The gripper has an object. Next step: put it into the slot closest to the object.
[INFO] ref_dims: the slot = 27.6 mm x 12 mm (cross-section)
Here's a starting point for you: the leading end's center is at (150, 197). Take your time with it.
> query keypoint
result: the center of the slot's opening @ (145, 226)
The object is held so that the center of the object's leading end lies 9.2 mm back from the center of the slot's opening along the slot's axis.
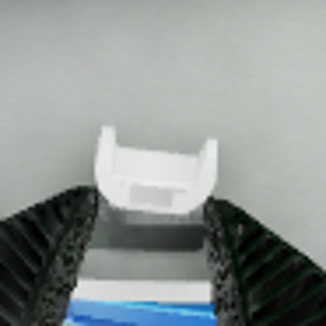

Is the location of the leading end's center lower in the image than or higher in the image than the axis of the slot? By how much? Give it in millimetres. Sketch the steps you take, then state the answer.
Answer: Leading end at (150, 197), slot at (145, 226)
Gap along the axis ≈ 9.2 mm
Pushed straight in, it lands at (159, 210)
Its miss has a component of 14.7 px toward the top of the picture
Scale that way ≈ 4.07 px/mm
Offset = 14.7 / 4.07 = 3.6 mm
Final answer: higher, 3.6 mm
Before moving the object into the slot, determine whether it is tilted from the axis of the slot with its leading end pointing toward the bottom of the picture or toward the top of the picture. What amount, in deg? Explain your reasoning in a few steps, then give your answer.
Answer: Leading end at (150, 197)
20 mm back along its center line: (155, 167)
If it were straight, that would be at (127, 162)
The difference has a component of 4.8 px toward the bottom of the picture
At about 4.75 px/mm, that's 4.8 / 4.75 = 1.0 mm
Its tail end leans asin(1.0 / 20) = 3° that way, so its leading end points toward the top of the picture
Final answer: up, 3 deg
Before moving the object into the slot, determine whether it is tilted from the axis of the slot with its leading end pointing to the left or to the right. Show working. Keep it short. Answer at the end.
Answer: Leading end at (150, 197)
20 mm back along its center line: (155, 167)
If it were straight, that would be at (127, 162)
The difference has a component of 27.3 px to the right
At about 5.05 px/mm, that's 27.3 / 5.05 = 5.4 mm
Its tail end leans asin(5.4 / 20) = 16° that way, so its leading end points to the left
Final answer: left
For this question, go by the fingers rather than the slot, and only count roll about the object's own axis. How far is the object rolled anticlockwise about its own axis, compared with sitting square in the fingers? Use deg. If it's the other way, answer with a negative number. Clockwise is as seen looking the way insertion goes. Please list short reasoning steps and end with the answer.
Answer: Across its leading end, its midline runs from (117, 193) to (183, 201)
Square in the fingers, that would run from (117, 193) to (183, 200)
So it's rolled about 1° clockwise
Final answer: -1
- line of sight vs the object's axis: 17 deg
